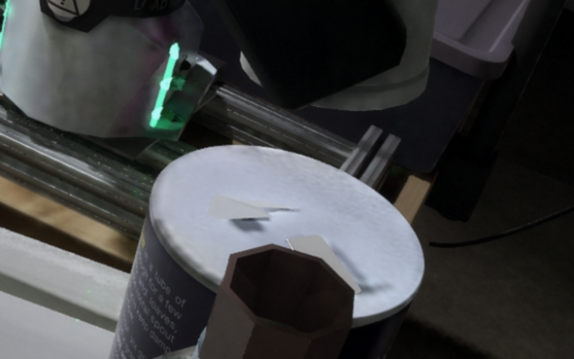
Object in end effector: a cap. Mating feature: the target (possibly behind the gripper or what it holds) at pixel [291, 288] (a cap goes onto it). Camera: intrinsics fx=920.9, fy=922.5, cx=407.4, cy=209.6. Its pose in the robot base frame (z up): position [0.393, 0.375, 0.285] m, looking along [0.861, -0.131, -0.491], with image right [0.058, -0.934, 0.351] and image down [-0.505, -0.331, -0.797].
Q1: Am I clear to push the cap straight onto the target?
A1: Not yet. Swing the cap's rear end 12 deg right, pivoting on its leading end. Move the cap 6.0 mm right and 8.4 mm to the near side. Then guide it straight on.
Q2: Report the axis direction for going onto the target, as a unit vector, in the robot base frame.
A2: [0.00, 0.00, -1.00]
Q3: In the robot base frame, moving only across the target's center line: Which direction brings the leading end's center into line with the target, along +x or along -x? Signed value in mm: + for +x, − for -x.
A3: -8.5
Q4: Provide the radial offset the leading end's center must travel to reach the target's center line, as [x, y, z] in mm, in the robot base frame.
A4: [-8.5, -5.7, 0.0]
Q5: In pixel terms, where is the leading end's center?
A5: (334, 69)
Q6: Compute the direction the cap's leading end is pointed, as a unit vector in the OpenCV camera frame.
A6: [-0.15, 0.84, 0.51]
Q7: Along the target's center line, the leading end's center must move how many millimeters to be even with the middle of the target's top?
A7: 38.9 mm
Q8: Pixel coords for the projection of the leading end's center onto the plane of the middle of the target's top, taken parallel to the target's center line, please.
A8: (269, 252)
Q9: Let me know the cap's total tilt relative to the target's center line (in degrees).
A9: 12 deg
